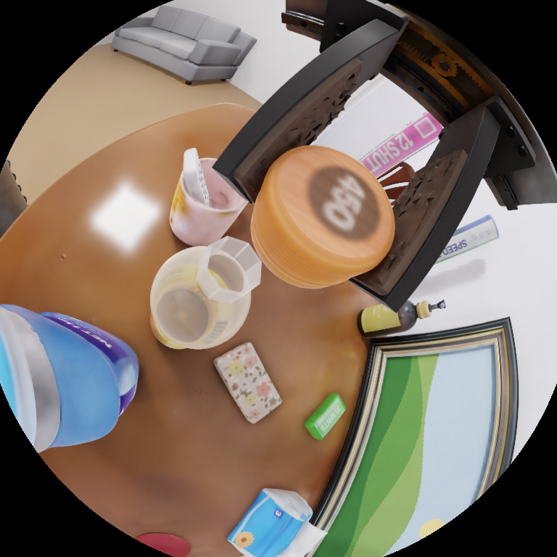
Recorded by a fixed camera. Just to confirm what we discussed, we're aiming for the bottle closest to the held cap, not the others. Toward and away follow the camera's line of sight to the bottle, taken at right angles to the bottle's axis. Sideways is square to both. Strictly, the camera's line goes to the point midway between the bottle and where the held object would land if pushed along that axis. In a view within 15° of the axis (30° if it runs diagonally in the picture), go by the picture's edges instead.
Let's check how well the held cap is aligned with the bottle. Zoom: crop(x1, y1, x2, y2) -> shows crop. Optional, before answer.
crop(180, 90, 450, 360)
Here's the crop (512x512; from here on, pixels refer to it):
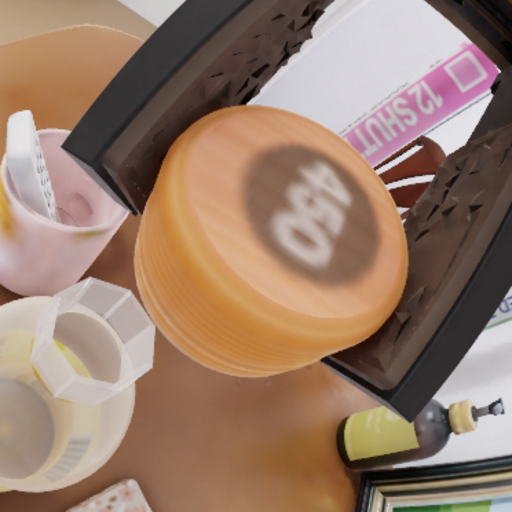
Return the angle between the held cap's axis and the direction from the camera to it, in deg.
32°
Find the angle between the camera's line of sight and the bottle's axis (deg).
32°
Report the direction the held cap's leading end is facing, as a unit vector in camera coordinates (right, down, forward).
[-0.24, 0.18, 0.96]
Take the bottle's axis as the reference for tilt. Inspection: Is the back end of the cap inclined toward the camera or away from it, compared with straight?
The back end is inclined 21° toward the camera.
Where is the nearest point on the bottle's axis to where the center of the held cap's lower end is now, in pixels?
(210, 237)
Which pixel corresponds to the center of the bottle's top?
(104, 331)
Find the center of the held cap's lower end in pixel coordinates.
(243, 268)
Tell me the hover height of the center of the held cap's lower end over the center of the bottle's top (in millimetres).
37.7 mm
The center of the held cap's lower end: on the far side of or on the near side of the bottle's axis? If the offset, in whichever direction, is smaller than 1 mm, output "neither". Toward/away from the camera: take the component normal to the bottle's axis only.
far side
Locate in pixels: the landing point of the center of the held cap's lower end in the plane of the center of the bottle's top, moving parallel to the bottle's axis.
(127, 350)
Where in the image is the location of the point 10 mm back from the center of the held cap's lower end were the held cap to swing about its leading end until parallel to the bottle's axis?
(294, 234)
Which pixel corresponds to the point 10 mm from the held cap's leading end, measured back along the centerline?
(273, 238)
